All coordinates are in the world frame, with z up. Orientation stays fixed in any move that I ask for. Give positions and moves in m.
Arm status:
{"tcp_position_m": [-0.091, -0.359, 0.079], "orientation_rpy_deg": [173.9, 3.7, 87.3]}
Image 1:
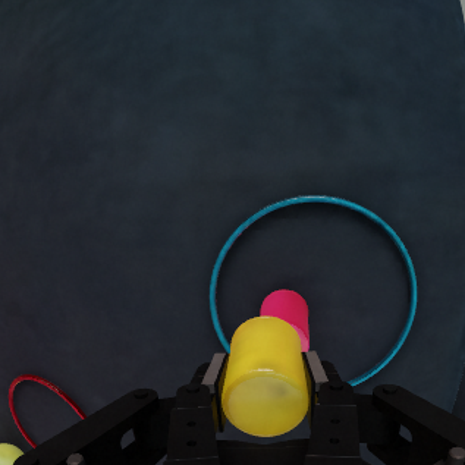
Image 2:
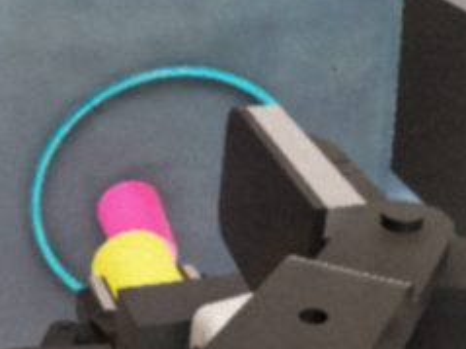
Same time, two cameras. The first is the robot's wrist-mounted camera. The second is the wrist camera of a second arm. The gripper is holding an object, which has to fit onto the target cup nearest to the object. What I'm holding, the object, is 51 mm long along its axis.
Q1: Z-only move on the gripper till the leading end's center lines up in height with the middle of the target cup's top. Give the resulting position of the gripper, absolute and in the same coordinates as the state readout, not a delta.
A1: [-0.091, -0.359, 0.076]

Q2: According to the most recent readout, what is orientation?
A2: [173.9, 3.7, 87.3]
